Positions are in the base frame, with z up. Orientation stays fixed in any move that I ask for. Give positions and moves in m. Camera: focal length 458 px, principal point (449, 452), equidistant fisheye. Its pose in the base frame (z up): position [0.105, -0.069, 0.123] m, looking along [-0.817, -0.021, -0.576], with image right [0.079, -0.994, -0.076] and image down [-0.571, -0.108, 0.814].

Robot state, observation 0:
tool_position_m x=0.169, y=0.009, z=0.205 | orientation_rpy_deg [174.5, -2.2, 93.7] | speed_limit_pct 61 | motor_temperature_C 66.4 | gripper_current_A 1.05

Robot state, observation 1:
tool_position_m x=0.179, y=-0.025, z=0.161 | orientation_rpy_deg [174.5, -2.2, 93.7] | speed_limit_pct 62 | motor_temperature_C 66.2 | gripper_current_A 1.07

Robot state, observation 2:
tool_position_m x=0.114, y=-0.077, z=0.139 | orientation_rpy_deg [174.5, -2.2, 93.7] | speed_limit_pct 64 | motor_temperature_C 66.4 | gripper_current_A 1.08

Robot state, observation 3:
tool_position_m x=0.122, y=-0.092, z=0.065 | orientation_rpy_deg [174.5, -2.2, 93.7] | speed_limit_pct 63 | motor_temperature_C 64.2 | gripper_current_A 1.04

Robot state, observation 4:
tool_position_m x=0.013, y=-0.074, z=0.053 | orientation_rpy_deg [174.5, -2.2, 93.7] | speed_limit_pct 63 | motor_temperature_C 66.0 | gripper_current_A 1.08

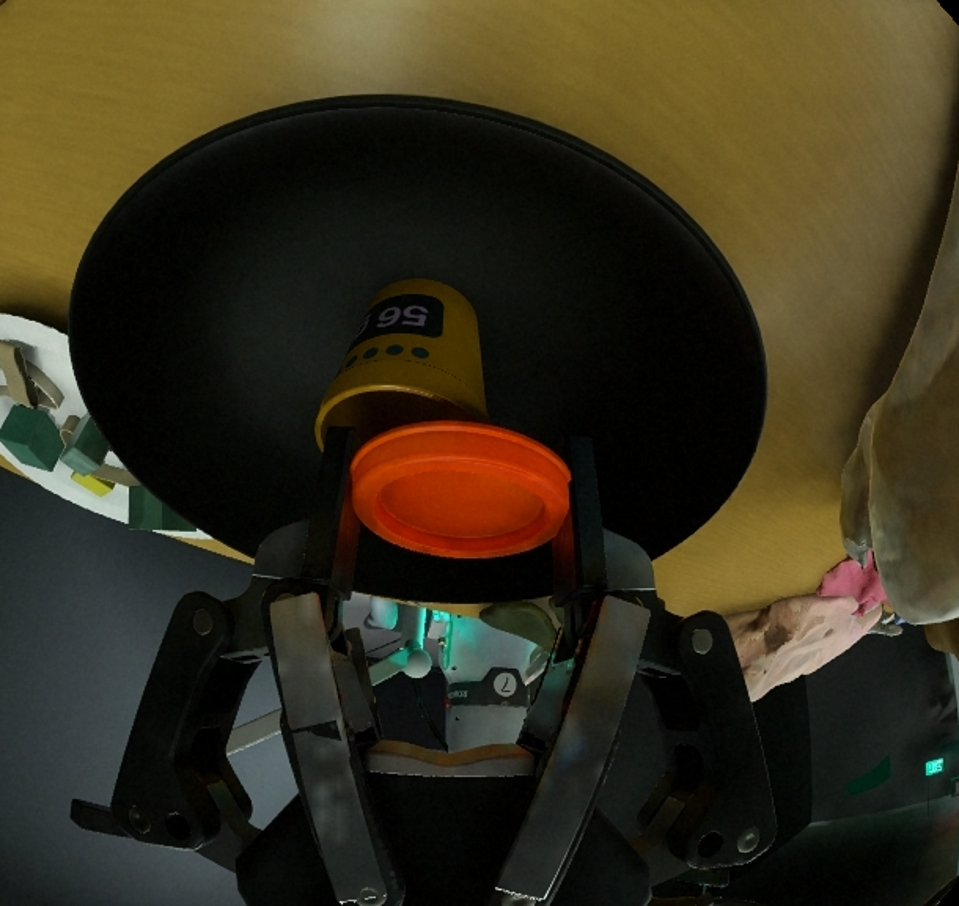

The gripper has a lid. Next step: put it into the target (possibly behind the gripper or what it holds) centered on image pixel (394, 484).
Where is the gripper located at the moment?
x=0.013, y=-0.074, z=0.053

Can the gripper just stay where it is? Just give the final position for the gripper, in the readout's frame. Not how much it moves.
x=0.013, y=-0.074, z=0.053

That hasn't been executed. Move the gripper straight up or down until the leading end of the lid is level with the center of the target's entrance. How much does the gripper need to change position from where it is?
x=0.000, y=0.000, z=-0.001
